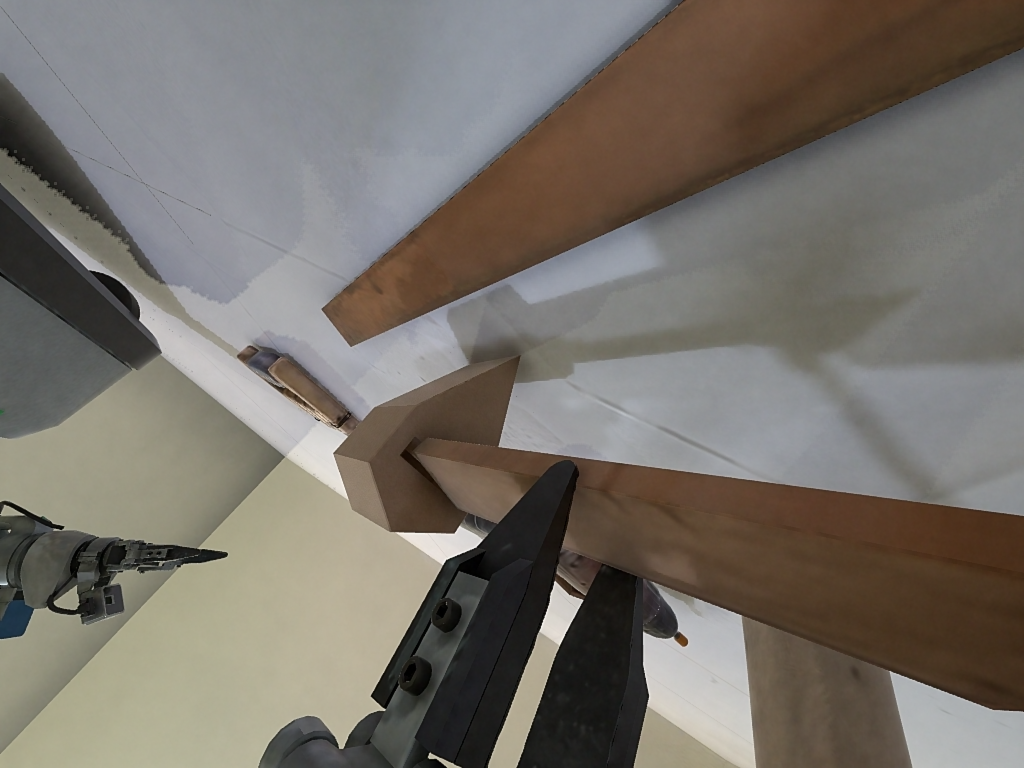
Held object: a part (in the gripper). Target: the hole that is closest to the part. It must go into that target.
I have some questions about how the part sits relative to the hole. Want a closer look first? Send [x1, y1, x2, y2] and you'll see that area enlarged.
[360, 250, 790, 680]
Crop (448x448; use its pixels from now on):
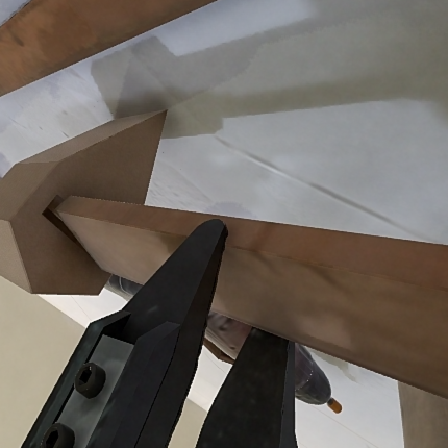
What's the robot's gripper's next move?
Turn the part 9.0° counterclockwise, as seen from its back end. Shift the part 1.6 mm closer to the camera. Then slide it straight in.
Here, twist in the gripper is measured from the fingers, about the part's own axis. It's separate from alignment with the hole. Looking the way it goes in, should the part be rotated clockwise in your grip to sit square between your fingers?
No
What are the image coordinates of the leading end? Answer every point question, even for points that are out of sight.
(85, 232)
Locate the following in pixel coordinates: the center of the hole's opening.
(79, 230)
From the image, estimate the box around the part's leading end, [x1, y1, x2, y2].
[53, 194, 114, 269]
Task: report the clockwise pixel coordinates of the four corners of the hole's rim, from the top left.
(57, 193), (113, 244), (99, 264), (41, 213)
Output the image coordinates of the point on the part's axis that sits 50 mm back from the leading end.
(162, 252)
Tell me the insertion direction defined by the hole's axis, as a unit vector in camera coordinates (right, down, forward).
[-0.61, 0.06, 0.79]
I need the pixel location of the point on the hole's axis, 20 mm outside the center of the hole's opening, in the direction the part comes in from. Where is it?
(103, 235)
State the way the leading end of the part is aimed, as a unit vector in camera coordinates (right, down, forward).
[-0.63, 0.04, 0.78]
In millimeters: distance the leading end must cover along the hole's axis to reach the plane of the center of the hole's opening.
2.8 mm
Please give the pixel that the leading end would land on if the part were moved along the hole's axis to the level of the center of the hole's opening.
(82, 232)
